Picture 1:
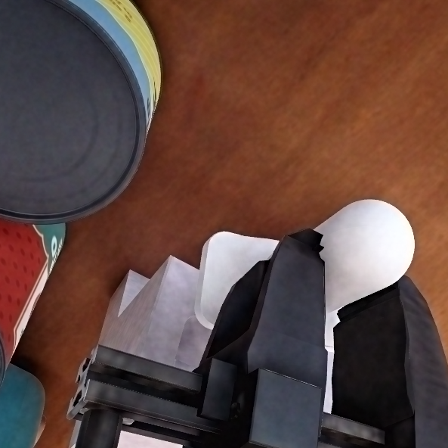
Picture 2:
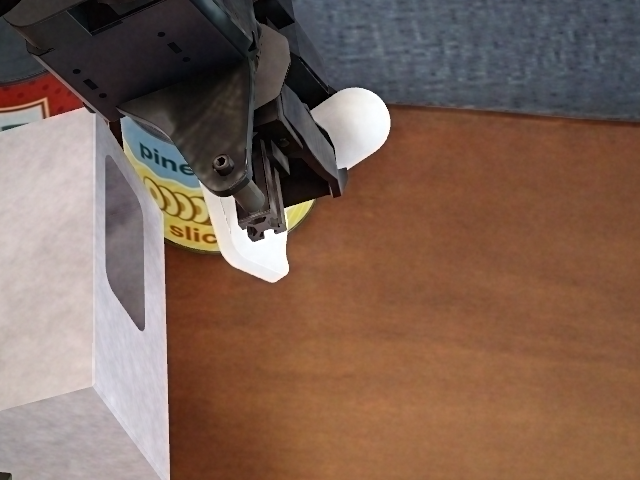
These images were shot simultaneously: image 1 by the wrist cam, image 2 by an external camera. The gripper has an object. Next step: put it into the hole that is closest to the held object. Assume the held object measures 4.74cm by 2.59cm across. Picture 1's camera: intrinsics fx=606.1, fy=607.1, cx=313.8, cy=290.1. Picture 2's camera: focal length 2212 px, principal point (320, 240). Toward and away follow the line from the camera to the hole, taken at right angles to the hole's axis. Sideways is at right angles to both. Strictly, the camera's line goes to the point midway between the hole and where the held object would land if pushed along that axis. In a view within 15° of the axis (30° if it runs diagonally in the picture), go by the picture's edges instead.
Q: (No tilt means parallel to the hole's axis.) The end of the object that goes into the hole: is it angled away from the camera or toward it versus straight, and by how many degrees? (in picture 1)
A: Away from the camera, 20°

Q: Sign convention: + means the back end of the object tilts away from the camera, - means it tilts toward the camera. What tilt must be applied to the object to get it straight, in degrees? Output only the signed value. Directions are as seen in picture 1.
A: +20

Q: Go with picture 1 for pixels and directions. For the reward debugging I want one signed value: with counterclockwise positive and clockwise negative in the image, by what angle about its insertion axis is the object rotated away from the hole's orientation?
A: 13°

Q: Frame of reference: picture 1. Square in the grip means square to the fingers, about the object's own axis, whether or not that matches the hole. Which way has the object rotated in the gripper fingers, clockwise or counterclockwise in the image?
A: Counterclockwise

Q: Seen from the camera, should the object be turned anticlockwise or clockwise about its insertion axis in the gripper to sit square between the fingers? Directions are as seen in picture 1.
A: Clockwise

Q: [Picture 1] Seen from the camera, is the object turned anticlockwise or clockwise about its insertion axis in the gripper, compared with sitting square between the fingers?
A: Anticlockwise

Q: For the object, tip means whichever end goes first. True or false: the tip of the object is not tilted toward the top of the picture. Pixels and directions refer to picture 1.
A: False

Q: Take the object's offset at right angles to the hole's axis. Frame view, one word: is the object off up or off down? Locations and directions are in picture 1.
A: up

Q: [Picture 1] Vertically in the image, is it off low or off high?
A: High

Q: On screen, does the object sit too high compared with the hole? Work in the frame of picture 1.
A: Yes
